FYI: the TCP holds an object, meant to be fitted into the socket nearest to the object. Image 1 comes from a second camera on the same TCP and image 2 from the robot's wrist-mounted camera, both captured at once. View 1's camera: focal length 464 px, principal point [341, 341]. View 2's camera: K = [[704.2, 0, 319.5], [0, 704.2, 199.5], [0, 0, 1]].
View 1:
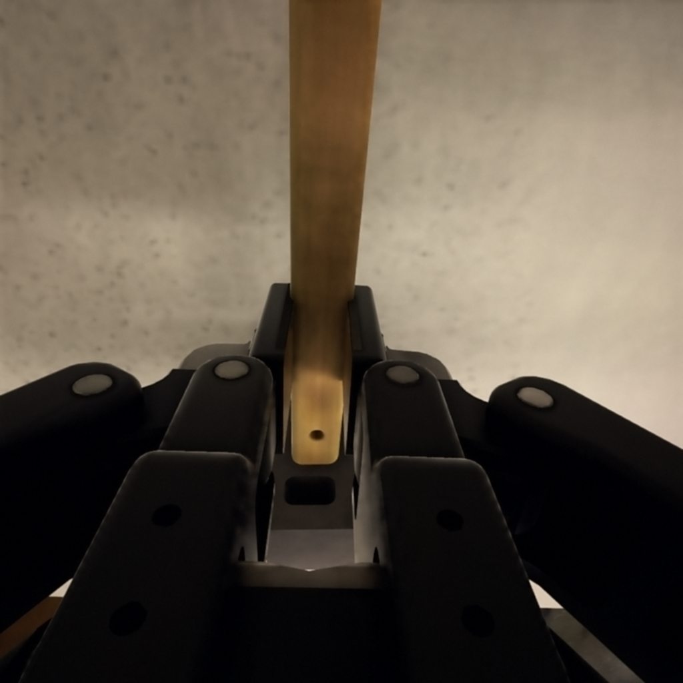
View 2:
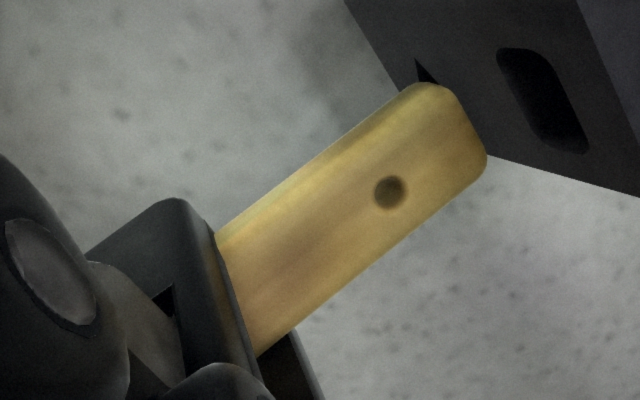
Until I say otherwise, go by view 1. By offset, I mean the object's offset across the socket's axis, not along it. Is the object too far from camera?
Yes
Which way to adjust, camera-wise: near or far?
Near.
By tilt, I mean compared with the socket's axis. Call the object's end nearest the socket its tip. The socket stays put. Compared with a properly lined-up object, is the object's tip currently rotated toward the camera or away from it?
The tip is rotated 6° toward the camera.
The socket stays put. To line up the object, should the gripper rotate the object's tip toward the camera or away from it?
Rotate the tip 6° away from the camera.
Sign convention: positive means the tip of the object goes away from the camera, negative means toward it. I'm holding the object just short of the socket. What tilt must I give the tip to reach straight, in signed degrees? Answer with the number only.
6
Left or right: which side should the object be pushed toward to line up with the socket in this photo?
left
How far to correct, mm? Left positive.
1.3 mm
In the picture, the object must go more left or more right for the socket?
More left
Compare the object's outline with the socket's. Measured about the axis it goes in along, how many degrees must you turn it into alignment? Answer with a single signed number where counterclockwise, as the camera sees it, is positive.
-2 degrees
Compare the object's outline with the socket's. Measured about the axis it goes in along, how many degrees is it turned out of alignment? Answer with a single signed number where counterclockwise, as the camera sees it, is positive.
+2 degrees
